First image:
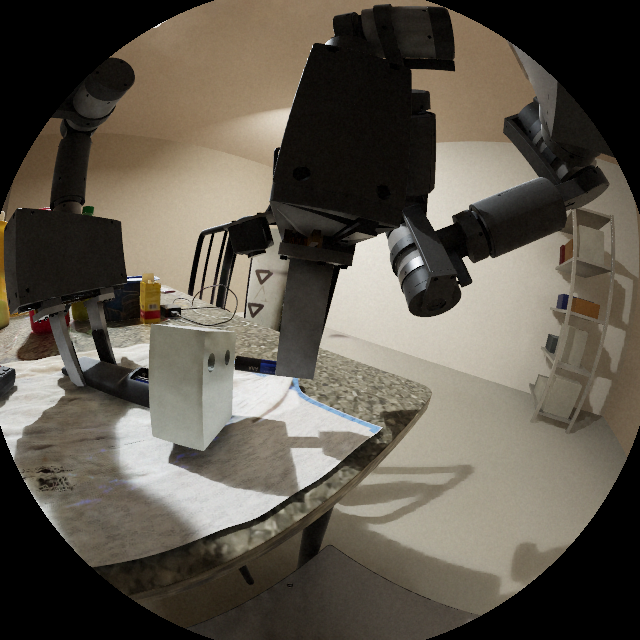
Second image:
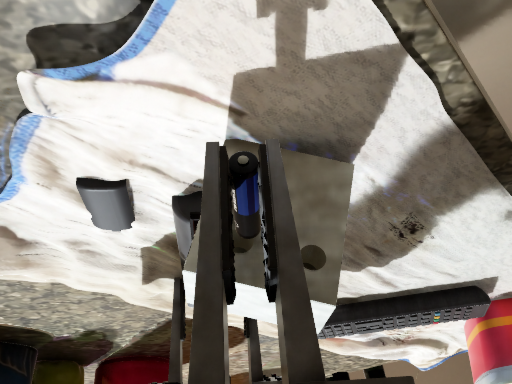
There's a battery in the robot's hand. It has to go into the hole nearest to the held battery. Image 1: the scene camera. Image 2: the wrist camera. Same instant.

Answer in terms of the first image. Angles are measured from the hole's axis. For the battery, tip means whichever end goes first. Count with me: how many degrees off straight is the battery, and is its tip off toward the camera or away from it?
7 degrees, toward the camera.
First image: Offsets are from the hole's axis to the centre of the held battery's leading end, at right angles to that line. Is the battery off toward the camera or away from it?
toward
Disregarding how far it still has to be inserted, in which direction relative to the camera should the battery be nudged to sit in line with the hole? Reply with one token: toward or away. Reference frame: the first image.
away
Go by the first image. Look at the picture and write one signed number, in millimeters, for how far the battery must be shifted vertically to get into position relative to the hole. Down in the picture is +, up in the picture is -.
-3 mm
